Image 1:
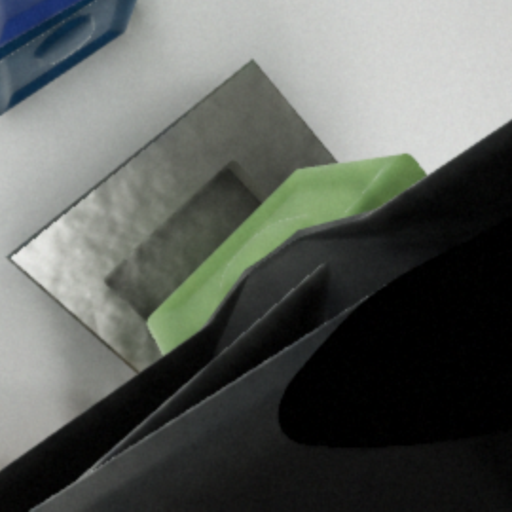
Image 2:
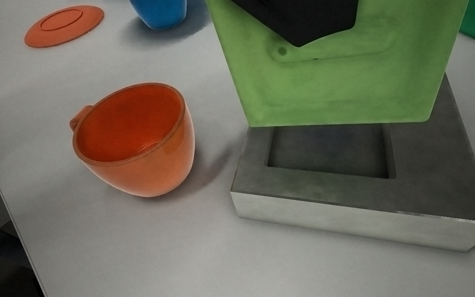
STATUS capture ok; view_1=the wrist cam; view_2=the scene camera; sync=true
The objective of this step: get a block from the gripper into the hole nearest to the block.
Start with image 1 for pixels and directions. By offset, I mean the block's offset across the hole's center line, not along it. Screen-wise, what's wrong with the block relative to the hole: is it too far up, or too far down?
It's too far down on the screen.

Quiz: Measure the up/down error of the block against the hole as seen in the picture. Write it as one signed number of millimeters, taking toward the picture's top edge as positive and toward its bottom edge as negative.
-6.7 mm

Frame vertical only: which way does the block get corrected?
Toward the top

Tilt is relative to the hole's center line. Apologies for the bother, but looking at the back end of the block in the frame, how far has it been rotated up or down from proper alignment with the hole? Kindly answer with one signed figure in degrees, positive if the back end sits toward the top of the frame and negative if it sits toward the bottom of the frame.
-6°

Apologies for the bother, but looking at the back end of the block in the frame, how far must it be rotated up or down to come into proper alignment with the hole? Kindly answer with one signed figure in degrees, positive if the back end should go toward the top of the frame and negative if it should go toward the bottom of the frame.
+6°

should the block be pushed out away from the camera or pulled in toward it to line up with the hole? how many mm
pulled in toward the camera, 6.1 mm

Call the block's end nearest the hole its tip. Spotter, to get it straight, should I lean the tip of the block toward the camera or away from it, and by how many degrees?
Toward the camera, 3°

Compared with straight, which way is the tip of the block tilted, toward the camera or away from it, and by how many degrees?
Away from the camera, 3°
